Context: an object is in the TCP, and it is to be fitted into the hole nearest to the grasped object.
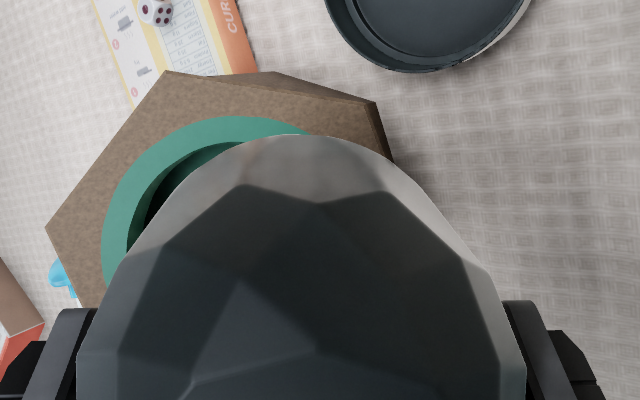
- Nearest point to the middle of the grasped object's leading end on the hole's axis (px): (220, 316)
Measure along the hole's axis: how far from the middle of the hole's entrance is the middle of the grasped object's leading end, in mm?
Can't tell exactly from nearly end-on: about 47 to 67 mm. A look from the side would help.
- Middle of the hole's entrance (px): (242, 255)
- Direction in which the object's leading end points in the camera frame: [-0.05, -0.26, 0.96]
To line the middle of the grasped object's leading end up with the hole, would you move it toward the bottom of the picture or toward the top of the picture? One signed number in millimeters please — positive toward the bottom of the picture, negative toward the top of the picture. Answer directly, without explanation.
6.3
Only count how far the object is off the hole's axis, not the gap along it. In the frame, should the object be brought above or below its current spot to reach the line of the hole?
Below
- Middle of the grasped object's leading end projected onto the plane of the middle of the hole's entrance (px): (297, 237)
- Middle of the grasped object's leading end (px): (299, 289)
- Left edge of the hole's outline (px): (126, 257)
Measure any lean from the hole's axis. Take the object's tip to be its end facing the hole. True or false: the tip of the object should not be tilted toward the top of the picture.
True
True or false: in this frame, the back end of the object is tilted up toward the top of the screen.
False
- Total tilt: 7°
